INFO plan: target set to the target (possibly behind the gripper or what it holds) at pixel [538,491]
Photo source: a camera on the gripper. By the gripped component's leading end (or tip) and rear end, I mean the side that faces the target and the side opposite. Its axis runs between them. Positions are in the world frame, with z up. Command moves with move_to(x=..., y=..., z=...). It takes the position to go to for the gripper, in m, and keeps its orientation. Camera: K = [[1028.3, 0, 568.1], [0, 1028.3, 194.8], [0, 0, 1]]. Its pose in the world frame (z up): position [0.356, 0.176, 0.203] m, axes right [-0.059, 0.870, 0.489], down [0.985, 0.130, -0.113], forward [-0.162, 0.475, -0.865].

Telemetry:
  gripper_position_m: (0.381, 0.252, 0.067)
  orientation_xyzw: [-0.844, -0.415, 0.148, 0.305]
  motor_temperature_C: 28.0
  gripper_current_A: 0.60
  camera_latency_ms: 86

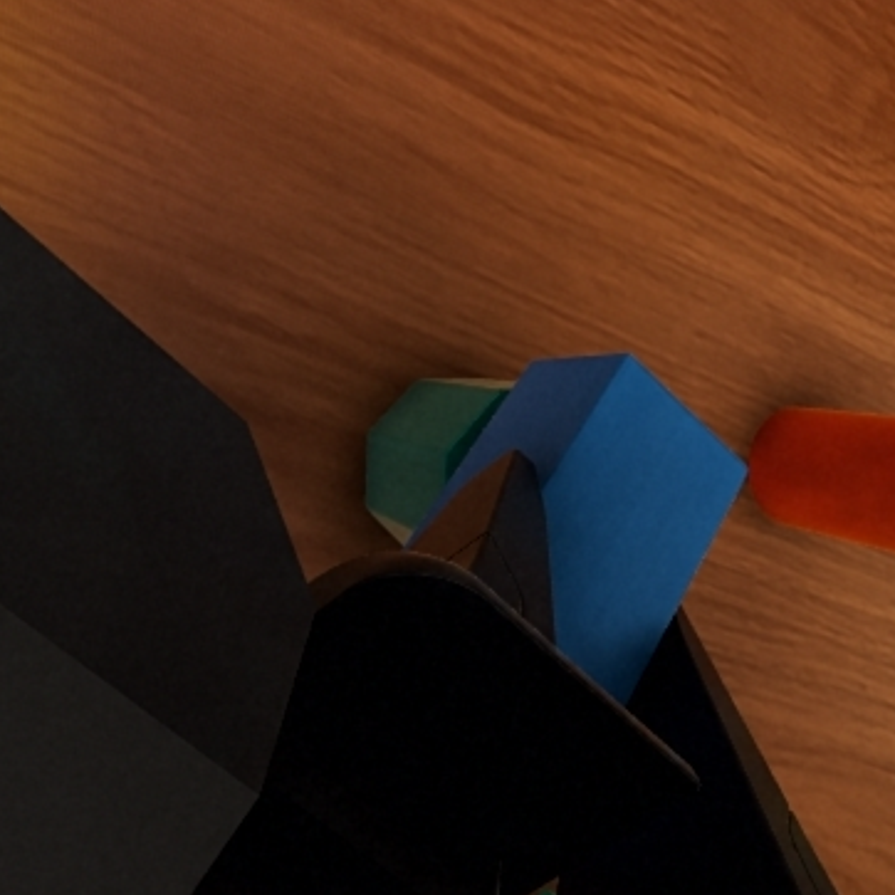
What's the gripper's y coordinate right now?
0.252 m
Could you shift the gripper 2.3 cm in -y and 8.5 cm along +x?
move_to(x=0.466, y=0.229, z=0.067)
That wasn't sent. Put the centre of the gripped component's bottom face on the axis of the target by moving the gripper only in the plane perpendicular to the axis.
move_to(x=0.371, y=0.265, z=0.067)
